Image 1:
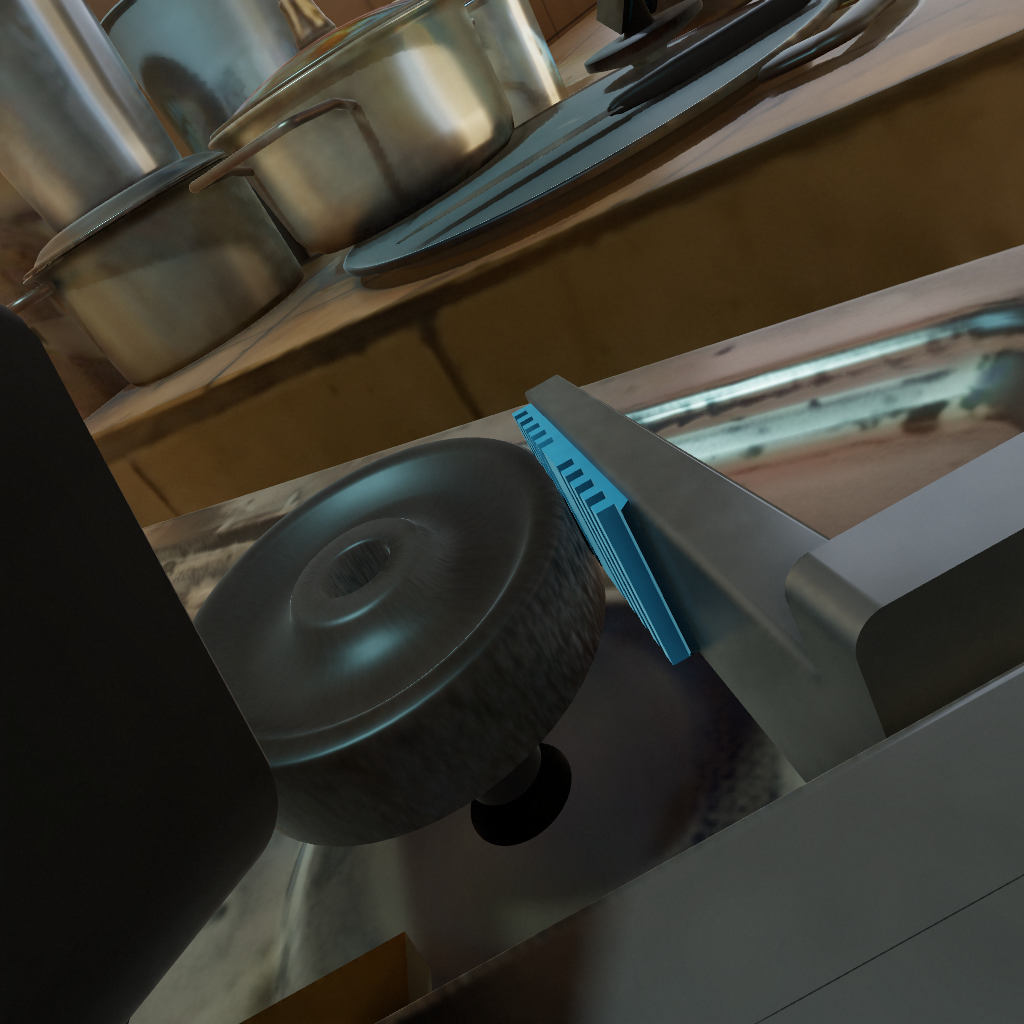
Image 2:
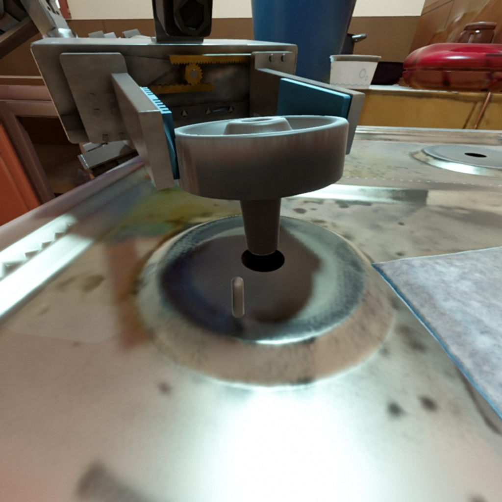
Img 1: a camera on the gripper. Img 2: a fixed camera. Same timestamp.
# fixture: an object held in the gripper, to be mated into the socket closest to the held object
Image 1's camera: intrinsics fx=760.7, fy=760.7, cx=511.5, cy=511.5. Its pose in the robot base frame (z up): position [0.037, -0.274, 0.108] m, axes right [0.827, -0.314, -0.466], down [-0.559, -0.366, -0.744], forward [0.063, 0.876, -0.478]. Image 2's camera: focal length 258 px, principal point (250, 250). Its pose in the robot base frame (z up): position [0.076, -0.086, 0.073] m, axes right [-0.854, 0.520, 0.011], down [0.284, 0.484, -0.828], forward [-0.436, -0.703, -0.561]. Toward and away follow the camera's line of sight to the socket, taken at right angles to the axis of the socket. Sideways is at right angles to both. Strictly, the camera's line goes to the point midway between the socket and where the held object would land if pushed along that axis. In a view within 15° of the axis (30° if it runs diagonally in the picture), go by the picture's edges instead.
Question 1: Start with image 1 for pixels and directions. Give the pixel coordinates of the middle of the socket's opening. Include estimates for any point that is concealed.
(520, 791)
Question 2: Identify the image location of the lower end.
(506, 770)
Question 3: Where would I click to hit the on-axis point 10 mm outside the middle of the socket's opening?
(494, 760)
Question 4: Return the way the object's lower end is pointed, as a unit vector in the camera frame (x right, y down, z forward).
[0.41, 0.73, 0.55]
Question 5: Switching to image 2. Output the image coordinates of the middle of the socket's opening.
(262, 258)
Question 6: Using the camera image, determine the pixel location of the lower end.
(262, 247)
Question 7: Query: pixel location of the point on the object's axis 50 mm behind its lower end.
(257, 131)
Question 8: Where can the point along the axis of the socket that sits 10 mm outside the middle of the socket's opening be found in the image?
(263, 240)
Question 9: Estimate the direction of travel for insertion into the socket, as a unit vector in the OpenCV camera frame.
[-0.01, 0.83, 0.56]
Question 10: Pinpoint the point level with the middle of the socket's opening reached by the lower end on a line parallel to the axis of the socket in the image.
(262, 258)
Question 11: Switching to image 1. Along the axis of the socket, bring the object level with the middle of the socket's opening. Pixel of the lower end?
(522, 789)
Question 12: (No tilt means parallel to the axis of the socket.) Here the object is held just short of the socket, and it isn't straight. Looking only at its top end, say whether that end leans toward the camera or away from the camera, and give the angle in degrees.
Toward the camera, 5°
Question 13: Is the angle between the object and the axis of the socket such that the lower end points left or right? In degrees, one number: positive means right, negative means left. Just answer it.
-1
